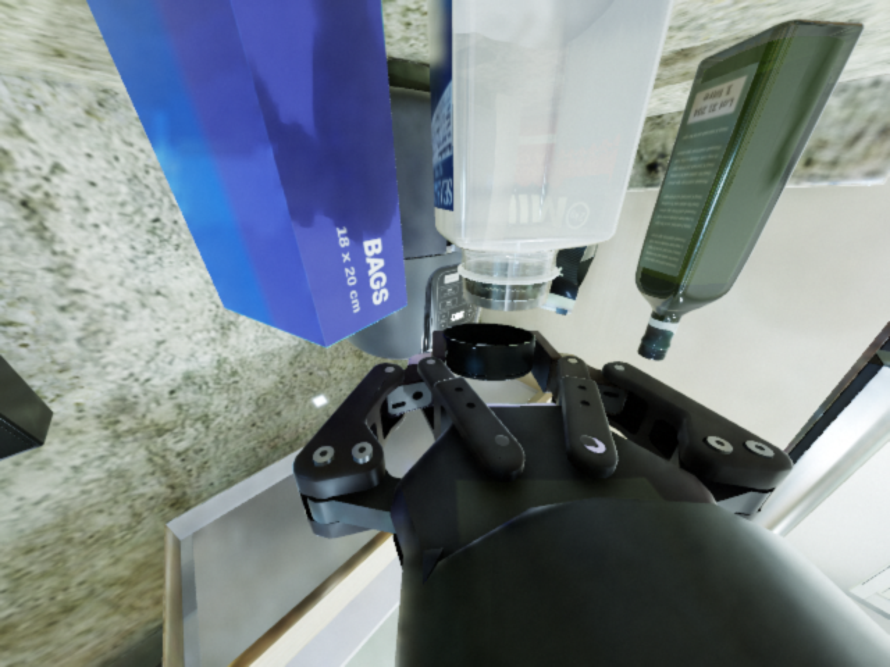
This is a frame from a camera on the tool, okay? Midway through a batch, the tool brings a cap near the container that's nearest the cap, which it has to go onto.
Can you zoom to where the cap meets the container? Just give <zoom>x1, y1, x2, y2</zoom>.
<zoom>420, 250, 610, 440</zoom>
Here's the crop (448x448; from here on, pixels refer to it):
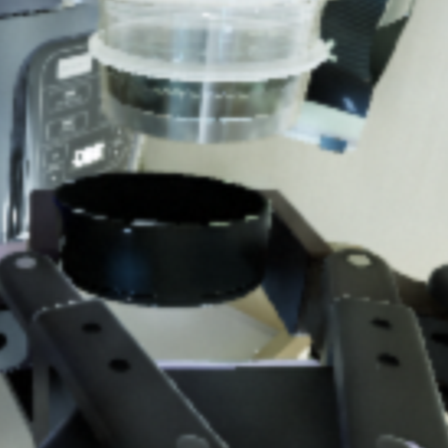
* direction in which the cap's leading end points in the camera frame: [0.01, -0.97, -0.26]
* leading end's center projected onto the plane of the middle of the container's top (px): [163, 122]
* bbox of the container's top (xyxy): [102, 80, 299, 145]
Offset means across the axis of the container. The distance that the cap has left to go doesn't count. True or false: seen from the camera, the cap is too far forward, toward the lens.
True
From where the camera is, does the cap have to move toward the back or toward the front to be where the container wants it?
back
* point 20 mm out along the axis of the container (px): [192, 179]
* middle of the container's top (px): [198, 108]
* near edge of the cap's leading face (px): [153, 226]
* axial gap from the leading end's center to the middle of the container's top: 19.6 mm
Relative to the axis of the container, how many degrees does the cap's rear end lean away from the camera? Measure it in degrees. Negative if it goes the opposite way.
-12
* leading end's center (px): [159, 194]
